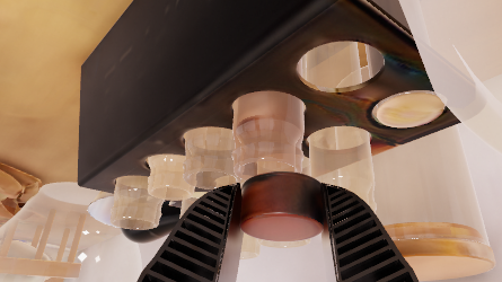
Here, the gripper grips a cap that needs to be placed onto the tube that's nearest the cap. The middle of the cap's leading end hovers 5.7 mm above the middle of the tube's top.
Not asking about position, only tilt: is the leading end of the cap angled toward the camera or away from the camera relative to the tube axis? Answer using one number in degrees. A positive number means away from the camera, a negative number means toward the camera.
5
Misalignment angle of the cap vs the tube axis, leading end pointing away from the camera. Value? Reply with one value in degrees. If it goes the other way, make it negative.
5
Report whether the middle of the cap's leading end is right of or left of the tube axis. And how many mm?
Right, 6.0 mm
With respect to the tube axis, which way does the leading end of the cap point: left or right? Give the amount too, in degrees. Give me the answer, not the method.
Right, 2°
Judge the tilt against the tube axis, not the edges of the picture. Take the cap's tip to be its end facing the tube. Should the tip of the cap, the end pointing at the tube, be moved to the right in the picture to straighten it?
No
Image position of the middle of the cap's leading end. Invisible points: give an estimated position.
(283, 189)
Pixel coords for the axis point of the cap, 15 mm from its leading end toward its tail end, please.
(281, 229)
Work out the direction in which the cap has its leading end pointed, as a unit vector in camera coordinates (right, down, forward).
[0.01, -0.79, 0.61]
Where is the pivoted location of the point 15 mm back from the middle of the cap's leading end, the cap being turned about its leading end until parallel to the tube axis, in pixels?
(283, 230)
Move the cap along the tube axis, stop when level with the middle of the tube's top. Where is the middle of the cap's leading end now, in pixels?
(283, 174)
